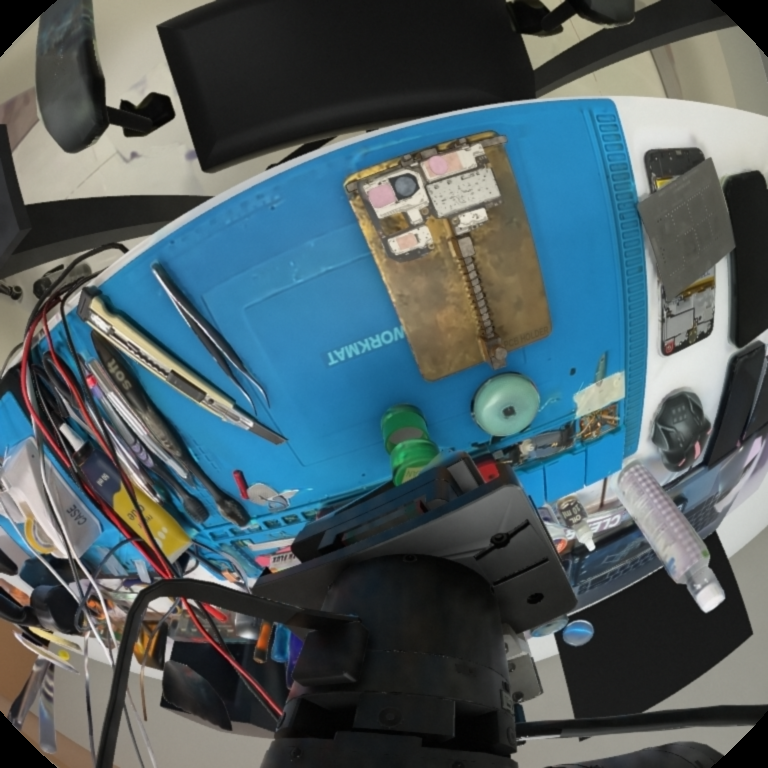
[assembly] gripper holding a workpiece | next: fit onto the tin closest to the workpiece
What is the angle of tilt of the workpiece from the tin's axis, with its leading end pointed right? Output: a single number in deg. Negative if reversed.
-0.1
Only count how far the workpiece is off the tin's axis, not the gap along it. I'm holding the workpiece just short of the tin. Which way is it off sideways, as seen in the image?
Right.
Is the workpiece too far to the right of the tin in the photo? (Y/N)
Y
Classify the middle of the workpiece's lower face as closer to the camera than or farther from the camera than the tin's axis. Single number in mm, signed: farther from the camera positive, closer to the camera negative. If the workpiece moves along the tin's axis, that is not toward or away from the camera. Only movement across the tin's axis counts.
8.5
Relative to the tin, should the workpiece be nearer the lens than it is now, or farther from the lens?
Nearer
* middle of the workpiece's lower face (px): (415, 457)
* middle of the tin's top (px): (407, 443)
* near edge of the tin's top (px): (403, 425)
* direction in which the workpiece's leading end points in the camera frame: [-0.09, -0.53, 0.84]
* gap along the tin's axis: 3.2 mm
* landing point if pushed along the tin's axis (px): (414, 453)
